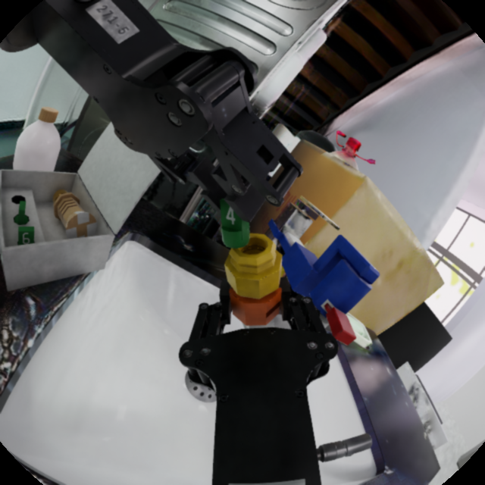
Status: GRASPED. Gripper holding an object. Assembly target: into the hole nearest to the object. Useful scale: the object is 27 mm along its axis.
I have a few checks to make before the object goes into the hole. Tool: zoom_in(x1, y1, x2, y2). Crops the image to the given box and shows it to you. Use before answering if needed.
zoom_in(170, 190, 280, 300)
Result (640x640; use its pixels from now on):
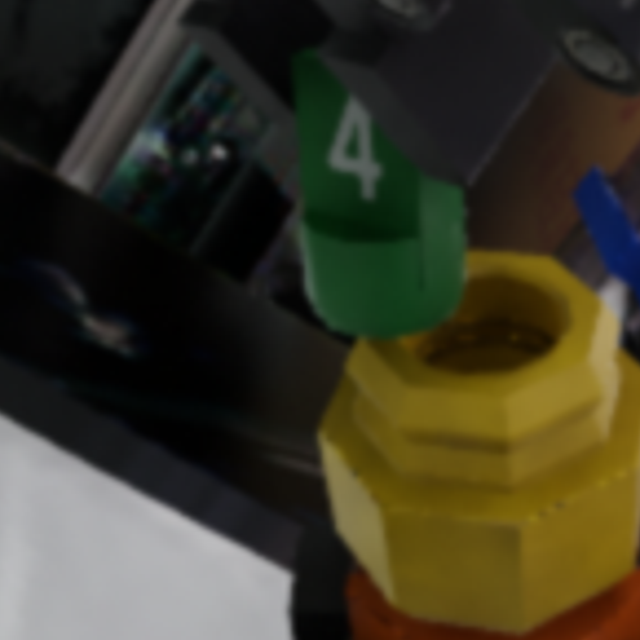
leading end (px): (388, 308)
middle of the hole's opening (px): (482, 317)
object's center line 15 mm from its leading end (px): (379, 172)
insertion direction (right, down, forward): [0.08, 0.80, 0.60]
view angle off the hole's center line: 53°
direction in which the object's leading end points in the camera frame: [0.04, 0.90, 0.44]
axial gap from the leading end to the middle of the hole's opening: 3.8 mm
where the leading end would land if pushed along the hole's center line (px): (392, 336)
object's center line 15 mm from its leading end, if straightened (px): (373, 184)
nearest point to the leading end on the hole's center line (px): (480, 288)
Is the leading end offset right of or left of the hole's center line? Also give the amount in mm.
left, 9.8 mm
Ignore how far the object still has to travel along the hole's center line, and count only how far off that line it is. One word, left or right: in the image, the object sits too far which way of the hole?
left
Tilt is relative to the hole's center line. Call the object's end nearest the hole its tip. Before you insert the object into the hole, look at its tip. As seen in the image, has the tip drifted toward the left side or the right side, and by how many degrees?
The left side, 3 degrees
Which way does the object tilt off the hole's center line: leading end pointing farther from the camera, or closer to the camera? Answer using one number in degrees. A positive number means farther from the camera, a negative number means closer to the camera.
-11
